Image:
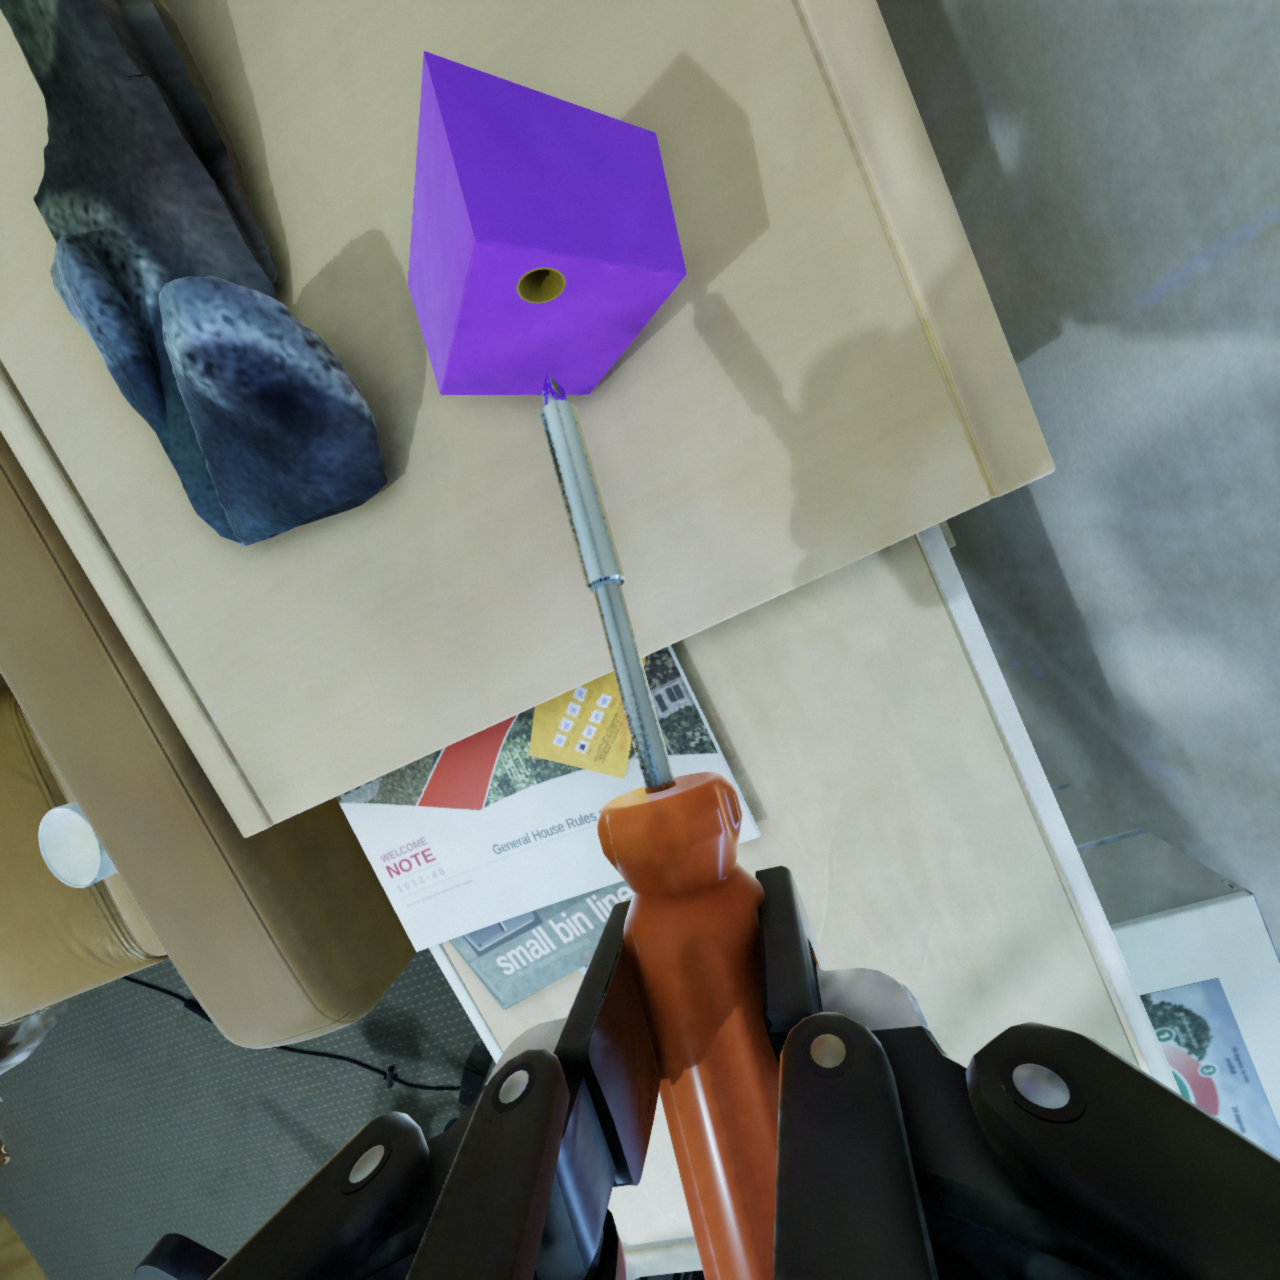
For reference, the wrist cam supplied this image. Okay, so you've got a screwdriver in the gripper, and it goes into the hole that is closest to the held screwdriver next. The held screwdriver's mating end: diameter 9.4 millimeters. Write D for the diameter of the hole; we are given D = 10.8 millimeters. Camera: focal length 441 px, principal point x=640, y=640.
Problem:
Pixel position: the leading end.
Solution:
x=547, y=376
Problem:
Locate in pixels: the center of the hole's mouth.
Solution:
x=541, y=286
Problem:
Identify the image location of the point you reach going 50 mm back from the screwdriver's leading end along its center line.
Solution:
x=597, y=555
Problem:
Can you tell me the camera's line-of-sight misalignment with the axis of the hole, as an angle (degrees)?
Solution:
57 degrees
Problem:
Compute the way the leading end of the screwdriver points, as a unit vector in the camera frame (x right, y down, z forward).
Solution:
[-0.27, -0.94, 0.19]
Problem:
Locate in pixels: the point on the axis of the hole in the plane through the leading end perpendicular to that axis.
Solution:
x=561, y=365
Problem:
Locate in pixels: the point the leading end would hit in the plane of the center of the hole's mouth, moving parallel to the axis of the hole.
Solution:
x=527, y=299
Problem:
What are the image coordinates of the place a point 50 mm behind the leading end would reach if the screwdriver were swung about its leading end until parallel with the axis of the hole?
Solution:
x=598, y=570
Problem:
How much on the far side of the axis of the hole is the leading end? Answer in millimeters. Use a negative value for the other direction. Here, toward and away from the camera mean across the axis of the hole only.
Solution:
3.5
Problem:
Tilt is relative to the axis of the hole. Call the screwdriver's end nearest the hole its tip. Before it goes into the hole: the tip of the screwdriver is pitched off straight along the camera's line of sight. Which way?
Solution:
Away from the lens
